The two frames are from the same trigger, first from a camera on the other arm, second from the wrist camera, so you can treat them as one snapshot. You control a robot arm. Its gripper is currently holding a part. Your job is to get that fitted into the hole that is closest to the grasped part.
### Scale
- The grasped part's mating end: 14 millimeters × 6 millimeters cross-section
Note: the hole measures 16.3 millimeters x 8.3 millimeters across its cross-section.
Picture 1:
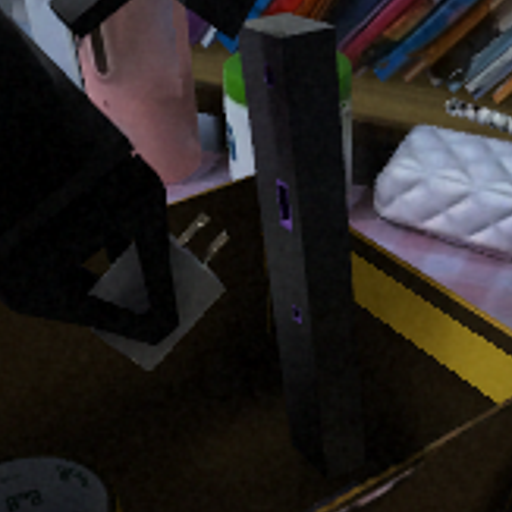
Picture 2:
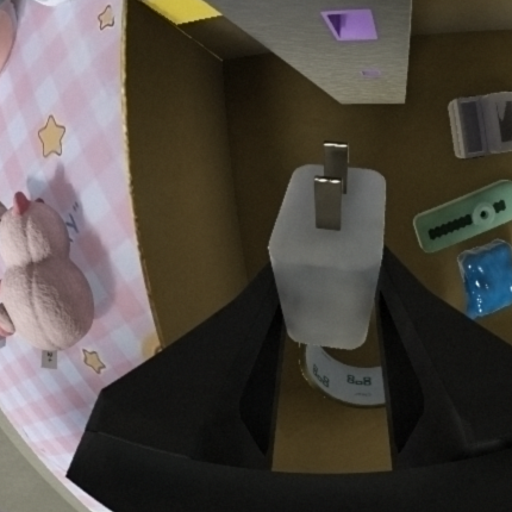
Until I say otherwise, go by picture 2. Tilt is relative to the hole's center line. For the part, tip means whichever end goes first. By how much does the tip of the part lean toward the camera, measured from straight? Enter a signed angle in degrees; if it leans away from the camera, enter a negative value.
37°
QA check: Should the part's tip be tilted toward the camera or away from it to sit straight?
The tip should be tilted 37° away from the camera.
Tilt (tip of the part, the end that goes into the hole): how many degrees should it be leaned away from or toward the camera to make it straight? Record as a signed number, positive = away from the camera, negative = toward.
37°
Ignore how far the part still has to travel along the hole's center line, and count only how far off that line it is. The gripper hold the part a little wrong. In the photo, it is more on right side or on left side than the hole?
Left side
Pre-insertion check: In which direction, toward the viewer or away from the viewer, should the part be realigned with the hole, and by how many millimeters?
Toward the viewer, 3 mm
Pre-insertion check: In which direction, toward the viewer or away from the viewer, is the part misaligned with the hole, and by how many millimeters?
Away from the viewer, 3 mm
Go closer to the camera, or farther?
Closer.
